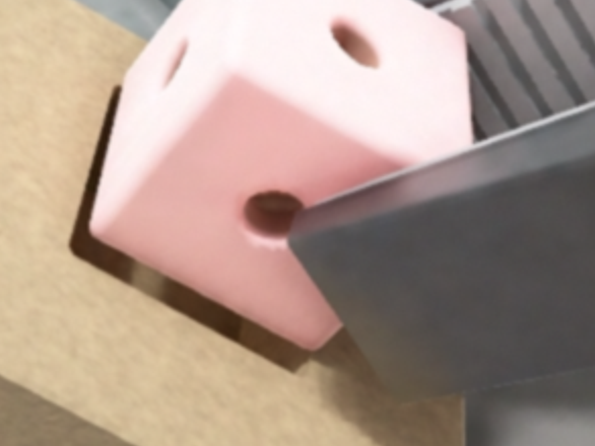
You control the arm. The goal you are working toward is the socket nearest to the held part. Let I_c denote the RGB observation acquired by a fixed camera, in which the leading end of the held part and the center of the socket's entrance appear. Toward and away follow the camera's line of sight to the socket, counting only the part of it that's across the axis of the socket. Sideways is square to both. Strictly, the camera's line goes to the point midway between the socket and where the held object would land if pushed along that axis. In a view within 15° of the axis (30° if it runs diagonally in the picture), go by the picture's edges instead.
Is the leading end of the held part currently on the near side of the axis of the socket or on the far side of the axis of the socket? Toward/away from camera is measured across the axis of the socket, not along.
far side

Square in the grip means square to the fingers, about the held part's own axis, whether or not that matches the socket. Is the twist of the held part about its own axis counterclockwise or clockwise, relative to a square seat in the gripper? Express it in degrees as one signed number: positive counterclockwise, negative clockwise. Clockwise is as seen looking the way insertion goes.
+8

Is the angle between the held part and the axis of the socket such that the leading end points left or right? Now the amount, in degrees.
0°

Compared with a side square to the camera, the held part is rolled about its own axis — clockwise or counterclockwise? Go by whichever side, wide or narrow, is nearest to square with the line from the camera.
counterclockwise
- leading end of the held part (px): (213, 208)
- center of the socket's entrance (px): (205, 222)
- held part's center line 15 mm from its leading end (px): (284, 128)
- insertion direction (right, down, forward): [-0.46, 0.66, 0.59]
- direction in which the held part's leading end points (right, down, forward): [-0.46, 0.67, 0.58]
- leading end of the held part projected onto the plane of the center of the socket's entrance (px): (211, 210)
